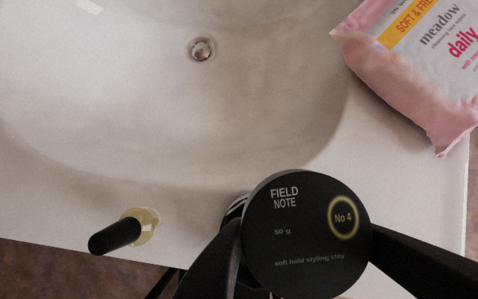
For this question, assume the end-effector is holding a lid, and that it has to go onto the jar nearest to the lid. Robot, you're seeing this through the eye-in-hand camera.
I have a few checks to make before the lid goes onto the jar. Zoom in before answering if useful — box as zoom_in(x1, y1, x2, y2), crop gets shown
zoom_in(120, 19, 400, 299)
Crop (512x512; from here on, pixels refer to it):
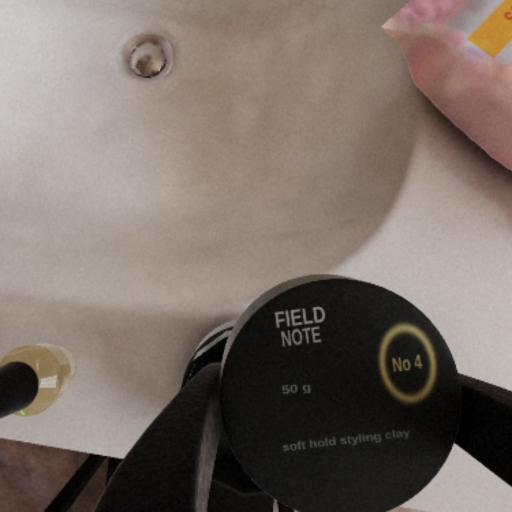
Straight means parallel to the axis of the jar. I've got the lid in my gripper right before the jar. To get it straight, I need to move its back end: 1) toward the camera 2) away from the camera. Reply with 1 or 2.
1
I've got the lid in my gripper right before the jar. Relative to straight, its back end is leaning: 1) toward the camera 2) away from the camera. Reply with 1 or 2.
2
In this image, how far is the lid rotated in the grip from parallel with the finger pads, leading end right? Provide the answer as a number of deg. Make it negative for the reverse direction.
0
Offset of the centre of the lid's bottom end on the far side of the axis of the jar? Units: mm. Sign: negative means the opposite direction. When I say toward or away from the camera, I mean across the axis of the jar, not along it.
-12.8
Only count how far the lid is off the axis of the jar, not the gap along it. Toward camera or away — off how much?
12.8 mm toward the camera.
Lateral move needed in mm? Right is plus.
-30.0 mm
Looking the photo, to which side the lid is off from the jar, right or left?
Right
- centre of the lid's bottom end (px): (323, 376)
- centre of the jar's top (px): (253, 413)
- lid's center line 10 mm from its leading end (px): (331, 387)
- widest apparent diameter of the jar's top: 164 px
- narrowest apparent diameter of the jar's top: 154 px
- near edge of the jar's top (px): (227, 336)
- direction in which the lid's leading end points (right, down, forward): [0.03, 0.01, 1.00]
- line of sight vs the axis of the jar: 21 deg
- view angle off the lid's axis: 24 deg
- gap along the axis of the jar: 21.3 mm
